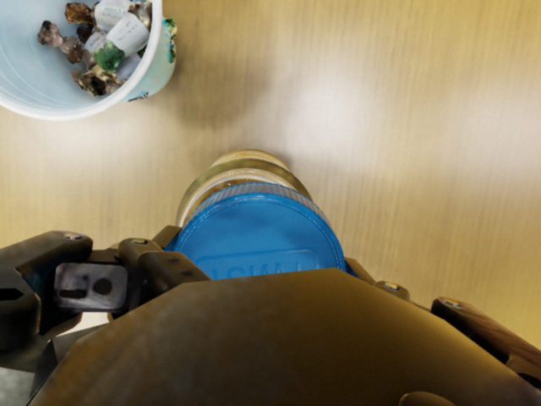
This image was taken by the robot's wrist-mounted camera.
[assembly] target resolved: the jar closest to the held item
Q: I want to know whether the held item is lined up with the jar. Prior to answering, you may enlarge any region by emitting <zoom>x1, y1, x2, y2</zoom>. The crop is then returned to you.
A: <zoom>70, 40, 390, 360</zoom>
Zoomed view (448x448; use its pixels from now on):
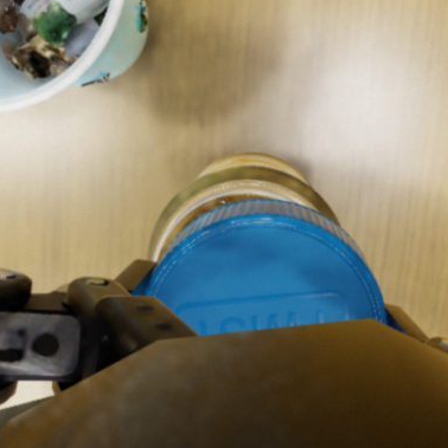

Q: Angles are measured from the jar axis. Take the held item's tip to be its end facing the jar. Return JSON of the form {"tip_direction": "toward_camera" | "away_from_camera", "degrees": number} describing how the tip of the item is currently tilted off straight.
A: {"tip_direction": "toward_camera", "degrees": 3}

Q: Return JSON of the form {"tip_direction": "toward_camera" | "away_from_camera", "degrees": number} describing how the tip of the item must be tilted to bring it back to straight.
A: {"tip_direction": "away_from_camera", "degrees": 3}

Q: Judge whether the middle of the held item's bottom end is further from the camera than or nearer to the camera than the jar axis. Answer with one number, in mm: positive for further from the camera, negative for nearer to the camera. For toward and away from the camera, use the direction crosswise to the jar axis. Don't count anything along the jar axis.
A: 5.7

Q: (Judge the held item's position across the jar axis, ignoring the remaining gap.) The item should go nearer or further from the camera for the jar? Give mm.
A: Nearer, 5.7 mm.

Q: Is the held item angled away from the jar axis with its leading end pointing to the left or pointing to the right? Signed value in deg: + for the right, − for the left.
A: 1
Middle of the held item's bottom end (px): (263, 310)
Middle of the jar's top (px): (247, 284)
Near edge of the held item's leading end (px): (266, 198)
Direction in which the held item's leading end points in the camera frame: [-0.02, -0.24, 0.97]
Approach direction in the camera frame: [-0.04, -0.19, 0.98]
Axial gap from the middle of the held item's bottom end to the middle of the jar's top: 9.7 mm
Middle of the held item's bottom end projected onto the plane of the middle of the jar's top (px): (263, 300)
